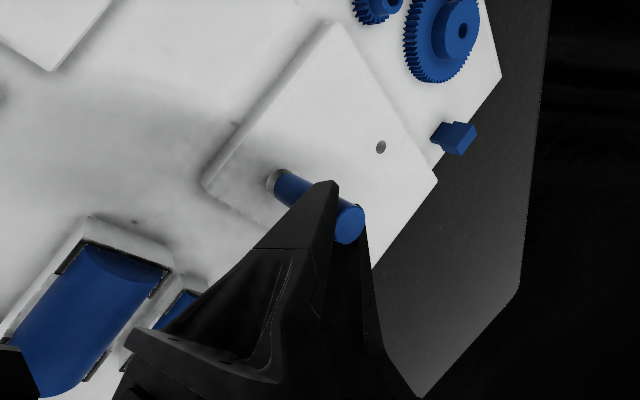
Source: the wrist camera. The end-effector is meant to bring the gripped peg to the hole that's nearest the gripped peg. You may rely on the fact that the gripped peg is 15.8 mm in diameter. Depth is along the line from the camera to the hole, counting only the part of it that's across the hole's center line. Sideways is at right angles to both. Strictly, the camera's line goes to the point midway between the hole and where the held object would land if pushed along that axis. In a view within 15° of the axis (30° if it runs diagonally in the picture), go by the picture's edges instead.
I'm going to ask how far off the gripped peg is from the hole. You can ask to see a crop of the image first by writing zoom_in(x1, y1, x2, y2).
zoom_in(240, 130, 380, 270)
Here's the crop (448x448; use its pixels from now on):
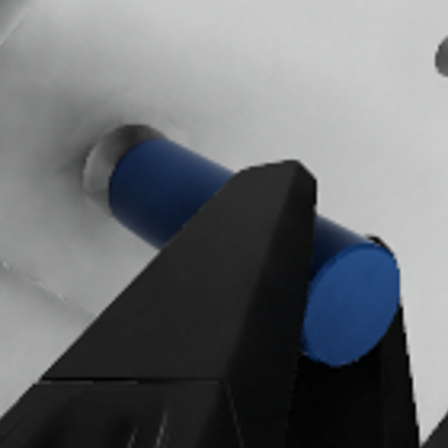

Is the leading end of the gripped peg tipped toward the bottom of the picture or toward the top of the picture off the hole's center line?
Down

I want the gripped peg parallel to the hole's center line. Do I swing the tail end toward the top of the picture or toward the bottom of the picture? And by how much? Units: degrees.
4° down

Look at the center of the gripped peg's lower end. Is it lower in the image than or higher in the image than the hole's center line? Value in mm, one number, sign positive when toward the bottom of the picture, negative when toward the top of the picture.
-0.4

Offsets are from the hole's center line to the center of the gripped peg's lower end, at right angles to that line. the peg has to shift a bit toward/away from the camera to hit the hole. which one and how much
away, 3.3 mm

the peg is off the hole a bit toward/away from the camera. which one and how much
toward, 3.3 mm

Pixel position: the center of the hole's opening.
[131, 172]

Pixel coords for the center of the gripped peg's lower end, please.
[151, 185]

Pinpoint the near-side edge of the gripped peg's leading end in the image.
[117, 158]

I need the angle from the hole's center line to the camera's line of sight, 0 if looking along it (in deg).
32

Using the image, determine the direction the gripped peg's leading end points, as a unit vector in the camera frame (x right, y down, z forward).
[-0.57, -0.32, 0.75]

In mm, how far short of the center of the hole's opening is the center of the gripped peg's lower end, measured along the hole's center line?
12.3 mm

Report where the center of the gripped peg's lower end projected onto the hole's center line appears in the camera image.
[163, 197]

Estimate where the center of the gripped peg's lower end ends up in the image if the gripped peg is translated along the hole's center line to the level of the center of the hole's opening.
[119, 160]
